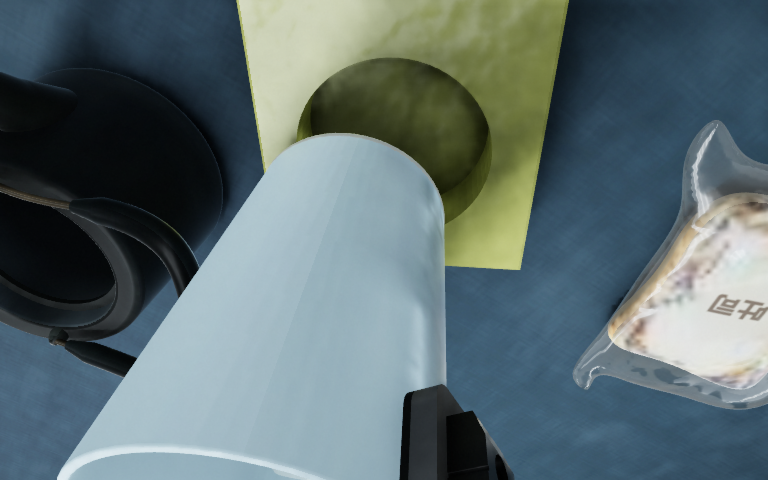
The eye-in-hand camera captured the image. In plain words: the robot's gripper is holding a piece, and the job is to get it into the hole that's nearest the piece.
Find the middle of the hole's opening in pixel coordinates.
(392, 155)

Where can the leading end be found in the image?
(351, 213)

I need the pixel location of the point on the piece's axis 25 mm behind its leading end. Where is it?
(336, 264)

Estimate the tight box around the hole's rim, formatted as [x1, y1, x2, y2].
[296, 57, 491, 234]

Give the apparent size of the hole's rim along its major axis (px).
197

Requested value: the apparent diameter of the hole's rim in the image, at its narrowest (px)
176

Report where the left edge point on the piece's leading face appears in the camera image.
(261, 190)

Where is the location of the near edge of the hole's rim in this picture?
(417, 60)

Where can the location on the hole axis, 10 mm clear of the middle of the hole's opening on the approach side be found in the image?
(389, 170)

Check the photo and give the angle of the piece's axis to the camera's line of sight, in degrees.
40

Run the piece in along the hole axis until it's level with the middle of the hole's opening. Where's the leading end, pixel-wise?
(358, 191)

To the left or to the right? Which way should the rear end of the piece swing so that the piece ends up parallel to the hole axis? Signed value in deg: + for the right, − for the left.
1

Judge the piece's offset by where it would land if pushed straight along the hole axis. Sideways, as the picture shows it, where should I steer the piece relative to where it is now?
Further right

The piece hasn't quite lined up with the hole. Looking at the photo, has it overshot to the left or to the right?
It has overshot to the left.

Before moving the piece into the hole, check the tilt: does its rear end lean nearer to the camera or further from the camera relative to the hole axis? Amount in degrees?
5° further

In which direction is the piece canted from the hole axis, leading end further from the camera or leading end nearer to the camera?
Nearer

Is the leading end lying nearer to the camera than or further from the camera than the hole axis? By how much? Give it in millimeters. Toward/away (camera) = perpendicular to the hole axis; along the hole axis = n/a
17.2 mm further

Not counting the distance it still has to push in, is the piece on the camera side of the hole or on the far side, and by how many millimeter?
On the far side, 17.2 mm.

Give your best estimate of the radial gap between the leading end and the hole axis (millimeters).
19.4
